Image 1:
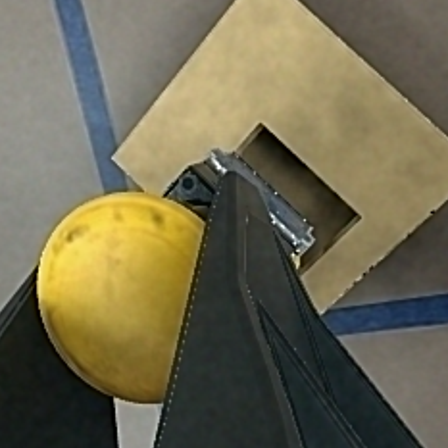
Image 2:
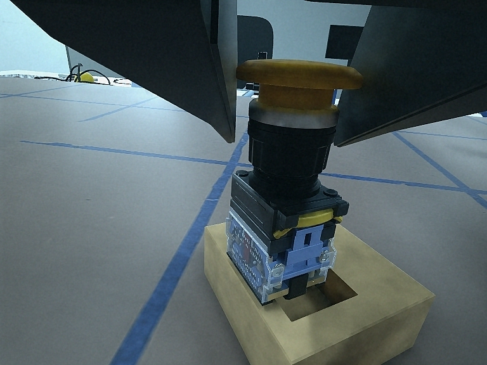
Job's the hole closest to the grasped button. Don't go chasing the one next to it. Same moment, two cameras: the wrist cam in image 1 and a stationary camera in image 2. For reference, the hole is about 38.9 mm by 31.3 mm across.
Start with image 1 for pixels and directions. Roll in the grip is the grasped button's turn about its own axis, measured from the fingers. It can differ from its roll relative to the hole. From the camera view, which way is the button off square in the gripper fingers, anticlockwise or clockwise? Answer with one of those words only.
anticlockwise
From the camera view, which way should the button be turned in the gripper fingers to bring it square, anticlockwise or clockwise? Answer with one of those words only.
clockwise
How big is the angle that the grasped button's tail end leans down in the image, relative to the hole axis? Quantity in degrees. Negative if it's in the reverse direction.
-1
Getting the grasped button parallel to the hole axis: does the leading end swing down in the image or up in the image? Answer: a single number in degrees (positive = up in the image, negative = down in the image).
1
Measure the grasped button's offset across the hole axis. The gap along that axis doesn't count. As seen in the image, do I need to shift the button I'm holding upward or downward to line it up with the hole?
upward
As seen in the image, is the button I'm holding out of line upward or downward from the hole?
downward
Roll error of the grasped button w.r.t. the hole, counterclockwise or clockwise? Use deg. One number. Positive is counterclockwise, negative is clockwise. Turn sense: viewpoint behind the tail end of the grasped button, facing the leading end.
0
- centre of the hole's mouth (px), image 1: (273, 208)
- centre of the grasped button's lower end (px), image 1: (240, 223)
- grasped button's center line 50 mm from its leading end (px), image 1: (182, 265)
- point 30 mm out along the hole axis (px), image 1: (249, 231)
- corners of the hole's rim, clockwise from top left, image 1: (260, 121), (362, 217), (285, 291), (190, 200)
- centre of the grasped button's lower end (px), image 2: (272, 268)
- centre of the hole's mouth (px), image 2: (296, 272)
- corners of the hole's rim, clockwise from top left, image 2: (242, 253), (299, 238), (358, 294), (291, 322)
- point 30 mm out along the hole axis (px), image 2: (307, 211)
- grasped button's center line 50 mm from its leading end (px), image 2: (287, 152)
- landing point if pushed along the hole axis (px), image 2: (272, 272)
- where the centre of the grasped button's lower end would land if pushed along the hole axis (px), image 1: (242, 221)
